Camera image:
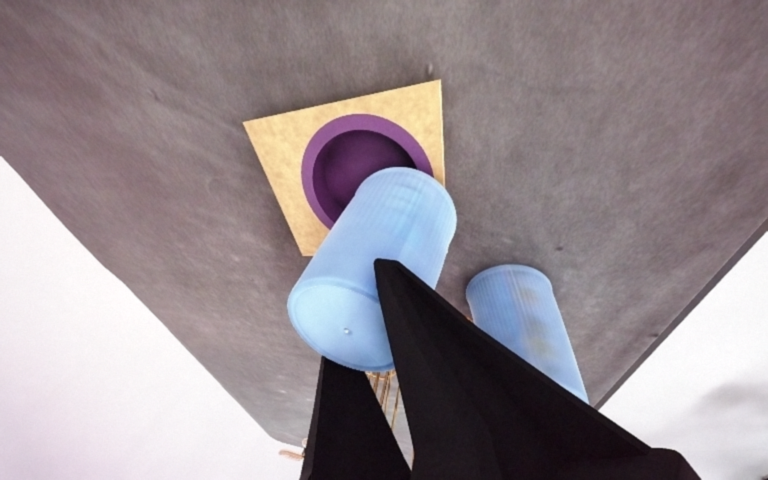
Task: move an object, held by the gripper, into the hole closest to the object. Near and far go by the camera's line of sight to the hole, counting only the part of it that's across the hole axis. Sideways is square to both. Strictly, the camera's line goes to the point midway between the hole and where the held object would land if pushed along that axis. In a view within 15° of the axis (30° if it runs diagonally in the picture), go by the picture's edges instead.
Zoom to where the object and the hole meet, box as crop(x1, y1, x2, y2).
crop(220, 100, 580, 460)
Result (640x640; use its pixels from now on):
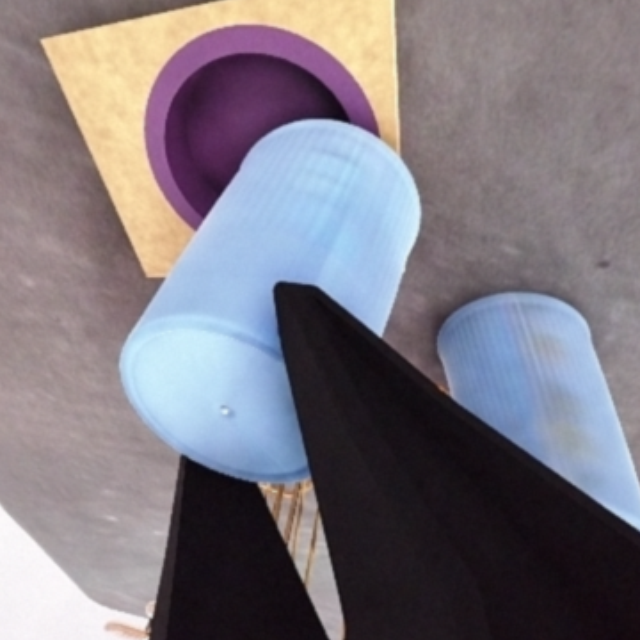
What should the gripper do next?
Tilt the object's tail end 5 degrees right, pivoting on its leading end. Shift the object 36 mm left and 7 mm toward the camera. Then slide it straight in.
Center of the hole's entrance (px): (258, 161)
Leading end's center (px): (322, 213)
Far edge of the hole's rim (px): (228, 235)
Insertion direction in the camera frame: [0.20, -0.55, 0.81]
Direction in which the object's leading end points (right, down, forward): [0.27, -0.51, 0.82]
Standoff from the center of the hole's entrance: 4 mm
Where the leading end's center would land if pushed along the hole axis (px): (323, 209)
